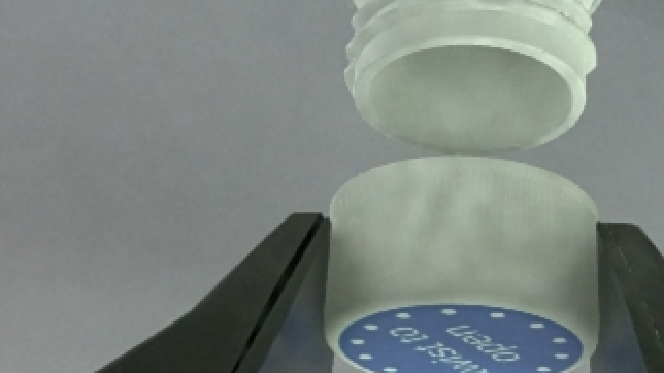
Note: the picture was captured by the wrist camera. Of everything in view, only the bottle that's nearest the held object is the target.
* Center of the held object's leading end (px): (463, 216)
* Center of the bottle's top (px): (469, 102)
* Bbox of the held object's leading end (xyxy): [330, 154, 598, 268]
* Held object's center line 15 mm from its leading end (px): (460, 344)
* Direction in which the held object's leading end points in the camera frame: [0.04, -0.84, 0.54]
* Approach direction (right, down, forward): [0.04, -0.84, 0.54]
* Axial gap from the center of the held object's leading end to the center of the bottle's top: 6 mm
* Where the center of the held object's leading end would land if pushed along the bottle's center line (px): (465, 167)
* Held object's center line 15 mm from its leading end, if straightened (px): (459, 343)

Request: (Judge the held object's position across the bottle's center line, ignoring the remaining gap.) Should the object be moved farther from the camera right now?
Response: No

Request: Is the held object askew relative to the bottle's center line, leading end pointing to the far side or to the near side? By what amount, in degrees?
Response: Near side, 1°
